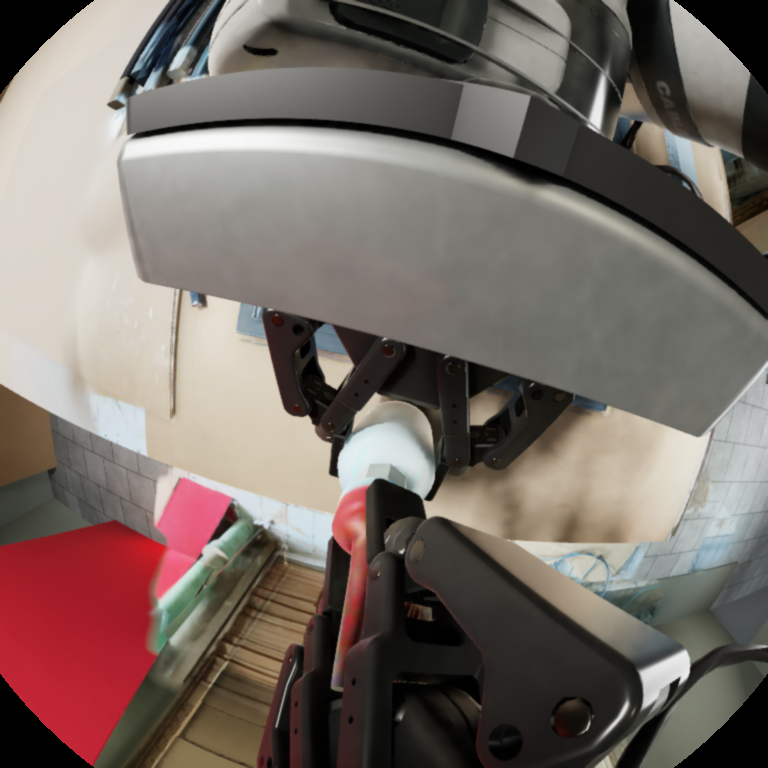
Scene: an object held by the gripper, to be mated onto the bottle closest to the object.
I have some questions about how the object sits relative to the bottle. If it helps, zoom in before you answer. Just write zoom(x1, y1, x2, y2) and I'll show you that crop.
zoom(210, 440, 470, 700)
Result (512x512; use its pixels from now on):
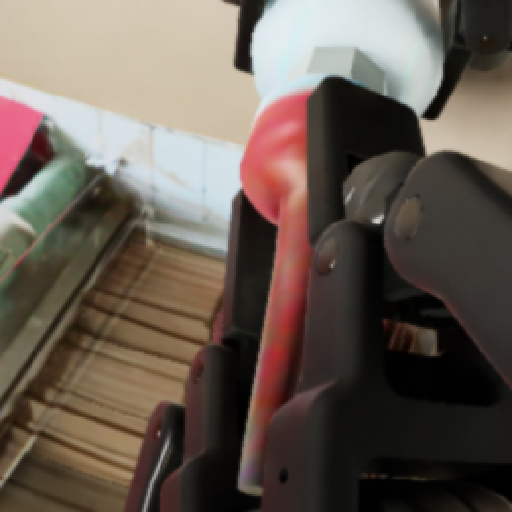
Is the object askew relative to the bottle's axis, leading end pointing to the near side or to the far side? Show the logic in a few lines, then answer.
Leading end at (325, 131)
50 mm back along its center line: (289, 321)
If it were straight, that would be at (285, 292)
The difference has a component of 29.2 px to the far side
At about 4.2 px/mm, that's 29.2 / 4.2 = 7.0 mm
Its rear end leans asin(7.0 / 50) = 8° that way, so its leading end points to the near side
Answer: Near side
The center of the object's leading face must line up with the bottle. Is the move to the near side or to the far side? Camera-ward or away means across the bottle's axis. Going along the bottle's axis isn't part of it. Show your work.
Leading end at (325, 131), bottle at (331, 120)
Gap along the axis ≈ 8.8 mm
Pushed straight on, it lands at (329, 112)
Its miss has a component of 7.6 px to the near side
Scale that way ≈ 3.76 px/mm
Offset = 7.6 / 3.76 = 2.0 mm
Answer: Far side
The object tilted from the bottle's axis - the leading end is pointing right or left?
Left
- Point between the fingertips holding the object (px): (322, 155)
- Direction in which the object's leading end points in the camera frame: [0.09, -0.30, 0.95]
